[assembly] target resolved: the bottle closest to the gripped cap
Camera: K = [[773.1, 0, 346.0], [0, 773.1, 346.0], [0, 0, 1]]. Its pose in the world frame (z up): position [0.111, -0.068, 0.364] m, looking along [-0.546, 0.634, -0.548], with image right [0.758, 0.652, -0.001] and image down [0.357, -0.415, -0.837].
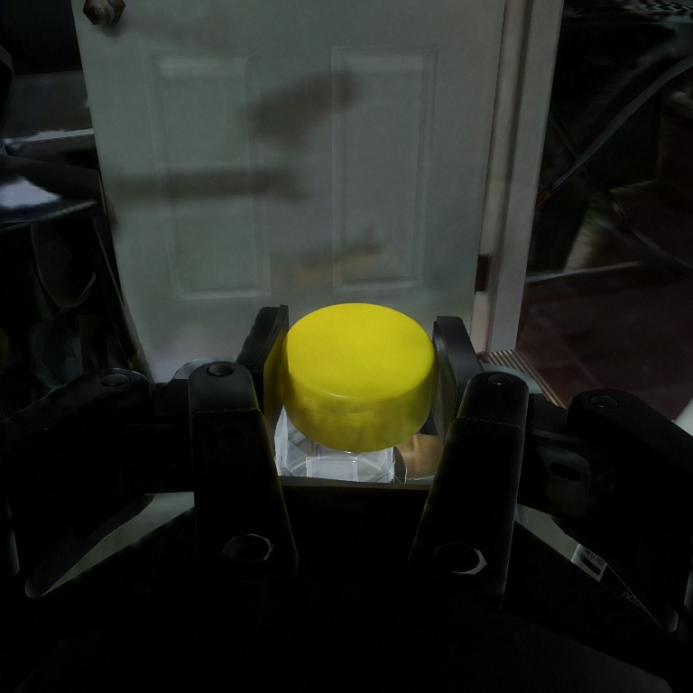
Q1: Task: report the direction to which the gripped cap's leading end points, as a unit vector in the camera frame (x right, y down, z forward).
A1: [-0.01, 0.78, 0.63]

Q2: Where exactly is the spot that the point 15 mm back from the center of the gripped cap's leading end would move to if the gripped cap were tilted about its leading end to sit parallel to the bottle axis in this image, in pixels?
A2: (357, 345)

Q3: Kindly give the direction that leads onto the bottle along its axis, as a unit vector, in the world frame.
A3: [0.00, 0.00, -1.00]

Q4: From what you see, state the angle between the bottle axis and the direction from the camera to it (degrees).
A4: 51°

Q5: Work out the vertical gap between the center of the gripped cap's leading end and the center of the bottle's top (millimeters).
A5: 4.1 mm

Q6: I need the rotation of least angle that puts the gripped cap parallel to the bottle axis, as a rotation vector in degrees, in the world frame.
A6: [-4, -4, 0]

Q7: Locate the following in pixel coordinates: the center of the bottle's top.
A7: (334, 421)

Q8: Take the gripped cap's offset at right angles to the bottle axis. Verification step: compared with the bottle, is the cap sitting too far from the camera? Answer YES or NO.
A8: YES

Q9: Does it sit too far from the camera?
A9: Yes.

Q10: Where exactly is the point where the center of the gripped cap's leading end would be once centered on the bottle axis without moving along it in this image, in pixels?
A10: (334, 407)

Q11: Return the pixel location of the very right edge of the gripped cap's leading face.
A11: (430, 399)

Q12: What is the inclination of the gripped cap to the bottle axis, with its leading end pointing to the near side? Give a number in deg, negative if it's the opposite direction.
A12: -6

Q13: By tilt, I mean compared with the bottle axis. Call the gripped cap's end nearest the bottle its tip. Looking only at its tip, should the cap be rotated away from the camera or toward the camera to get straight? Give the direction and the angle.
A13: Toward the camera, 6°

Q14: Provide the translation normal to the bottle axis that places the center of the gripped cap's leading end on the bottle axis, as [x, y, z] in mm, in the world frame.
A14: [-1.9, -5.8, 0.0]

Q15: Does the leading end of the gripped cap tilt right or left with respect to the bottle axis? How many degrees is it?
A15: Left, 1°

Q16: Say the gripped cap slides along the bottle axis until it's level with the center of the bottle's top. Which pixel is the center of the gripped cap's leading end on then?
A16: (356, 413)

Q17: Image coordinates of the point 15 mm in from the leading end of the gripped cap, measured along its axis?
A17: (358, 349)
